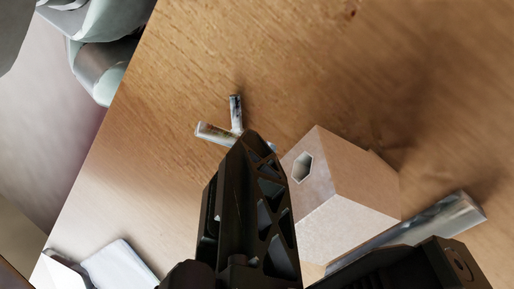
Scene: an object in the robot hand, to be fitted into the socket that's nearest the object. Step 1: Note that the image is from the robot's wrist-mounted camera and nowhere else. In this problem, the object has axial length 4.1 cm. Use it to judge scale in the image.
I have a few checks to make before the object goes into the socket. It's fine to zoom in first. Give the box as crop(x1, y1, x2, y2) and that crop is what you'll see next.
crop(200, 90, 350, 240)
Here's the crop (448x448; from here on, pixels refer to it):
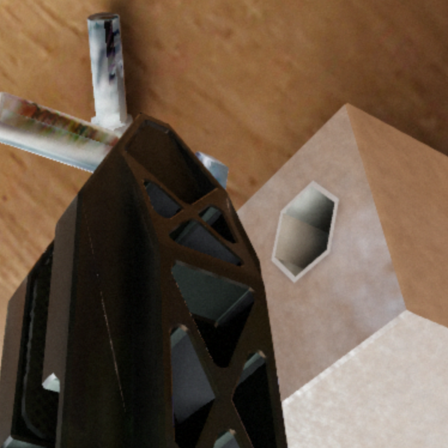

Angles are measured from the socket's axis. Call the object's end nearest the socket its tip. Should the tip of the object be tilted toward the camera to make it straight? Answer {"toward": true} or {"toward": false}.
{"toward": true}

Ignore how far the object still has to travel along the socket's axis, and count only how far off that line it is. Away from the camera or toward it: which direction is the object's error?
Away from the camera.

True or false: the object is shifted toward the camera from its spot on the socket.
False

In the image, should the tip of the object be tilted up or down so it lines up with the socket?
down
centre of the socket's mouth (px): [303, 230]
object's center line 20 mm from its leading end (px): [111, 154]
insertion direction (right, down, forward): [0.84, 0.37, 0.40]
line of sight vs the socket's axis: 56°
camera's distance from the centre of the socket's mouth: 15.5 cm
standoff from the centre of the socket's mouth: 1.98 cm
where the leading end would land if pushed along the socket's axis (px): [298, 227]
